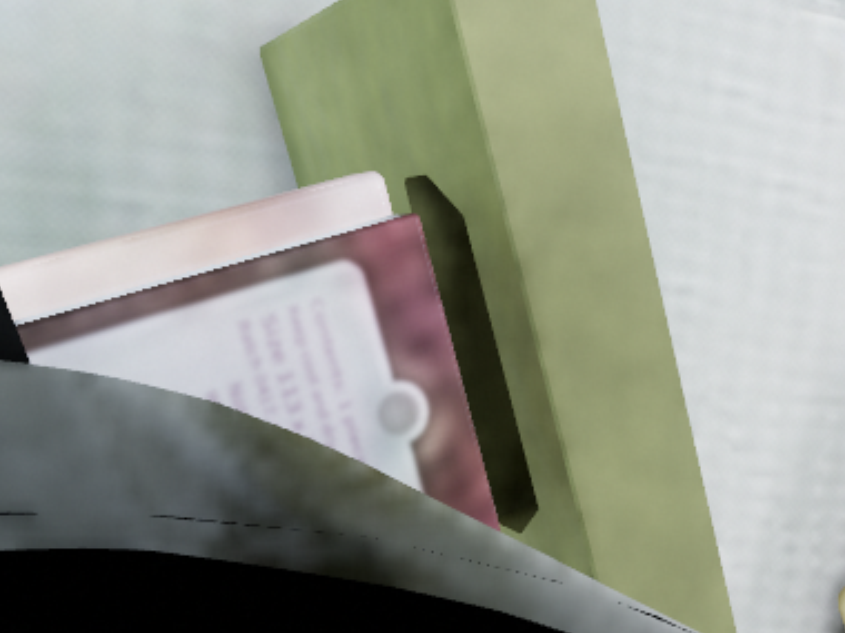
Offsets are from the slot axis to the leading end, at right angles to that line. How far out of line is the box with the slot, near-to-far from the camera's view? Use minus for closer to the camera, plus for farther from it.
-23.1 mm
